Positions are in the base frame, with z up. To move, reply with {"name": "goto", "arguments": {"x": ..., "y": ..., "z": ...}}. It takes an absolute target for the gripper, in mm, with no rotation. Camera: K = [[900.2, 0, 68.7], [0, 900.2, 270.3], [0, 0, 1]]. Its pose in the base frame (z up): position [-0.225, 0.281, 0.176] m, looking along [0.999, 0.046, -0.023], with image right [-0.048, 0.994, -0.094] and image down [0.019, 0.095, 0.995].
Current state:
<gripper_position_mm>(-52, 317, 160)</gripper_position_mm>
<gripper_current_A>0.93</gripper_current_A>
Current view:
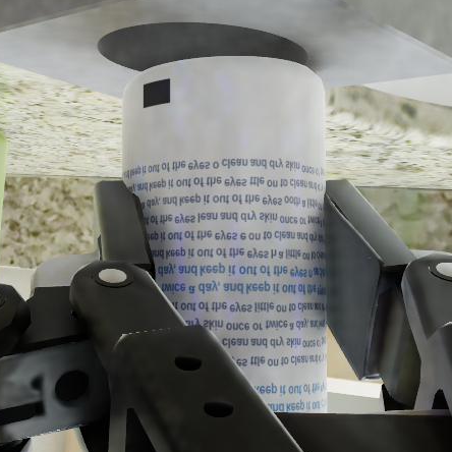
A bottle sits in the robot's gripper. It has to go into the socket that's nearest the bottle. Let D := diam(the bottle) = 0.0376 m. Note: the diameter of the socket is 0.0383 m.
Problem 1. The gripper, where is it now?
(-52, 317, 160)

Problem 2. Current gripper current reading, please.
0.93 A

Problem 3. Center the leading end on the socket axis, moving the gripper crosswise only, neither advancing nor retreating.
{"name": "goto", "arguments": {"x": -56, "y": 312, "z": 160}}
